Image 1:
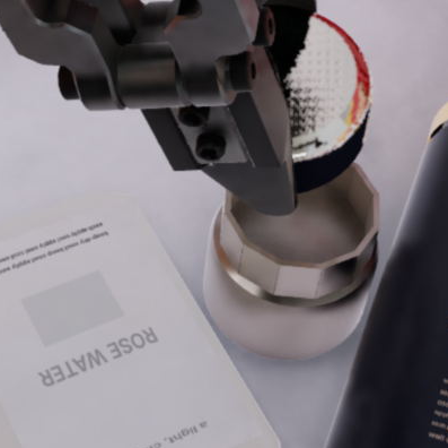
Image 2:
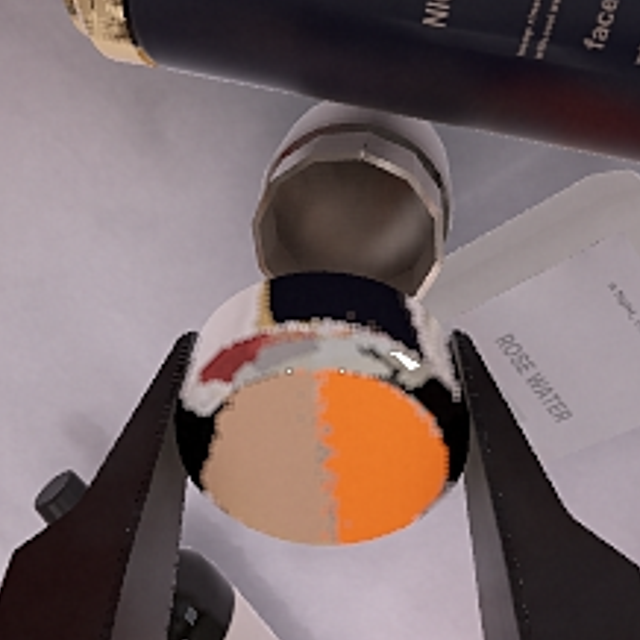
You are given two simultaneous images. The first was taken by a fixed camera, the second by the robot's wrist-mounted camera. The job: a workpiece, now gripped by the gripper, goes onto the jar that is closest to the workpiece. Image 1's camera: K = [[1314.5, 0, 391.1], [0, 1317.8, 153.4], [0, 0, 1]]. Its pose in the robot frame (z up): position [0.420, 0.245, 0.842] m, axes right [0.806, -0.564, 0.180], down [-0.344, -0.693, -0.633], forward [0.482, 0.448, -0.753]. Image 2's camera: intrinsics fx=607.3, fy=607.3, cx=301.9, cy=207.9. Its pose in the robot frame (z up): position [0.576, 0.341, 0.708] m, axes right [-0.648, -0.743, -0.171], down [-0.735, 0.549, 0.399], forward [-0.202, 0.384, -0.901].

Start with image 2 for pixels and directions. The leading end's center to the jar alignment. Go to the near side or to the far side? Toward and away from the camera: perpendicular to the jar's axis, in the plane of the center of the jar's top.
near side

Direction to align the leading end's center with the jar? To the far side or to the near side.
near side

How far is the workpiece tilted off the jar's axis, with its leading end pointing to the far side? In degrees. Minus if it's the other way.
-3

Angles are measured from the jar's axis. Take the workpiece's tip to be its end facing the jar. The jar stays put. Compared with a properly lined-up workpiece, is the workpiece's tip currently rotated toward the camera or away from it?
The tip is rotated 3° toward the camera.
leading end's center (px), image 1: [273, 114]
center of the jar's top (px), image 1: [303, 203]
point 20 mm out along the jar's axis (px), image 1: [315, 146]
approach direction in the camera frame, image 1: [-0.18, 0.63, 0.75]
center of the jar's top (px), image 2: [346, 243]
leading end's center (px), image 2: [322, 381]
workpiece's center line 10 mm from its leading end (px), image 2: [321, 434]
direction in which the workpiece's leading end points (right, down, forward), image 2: [0.05, -0.47, 0.88]
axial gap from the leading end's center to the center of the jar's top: 26.9 mm
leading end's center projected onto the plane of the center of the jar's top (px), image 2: [342, 289]
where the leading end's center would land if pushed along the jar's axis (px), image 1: [260, 193]

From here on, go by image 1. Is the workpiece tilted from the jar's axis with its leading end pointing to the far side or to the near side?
far side
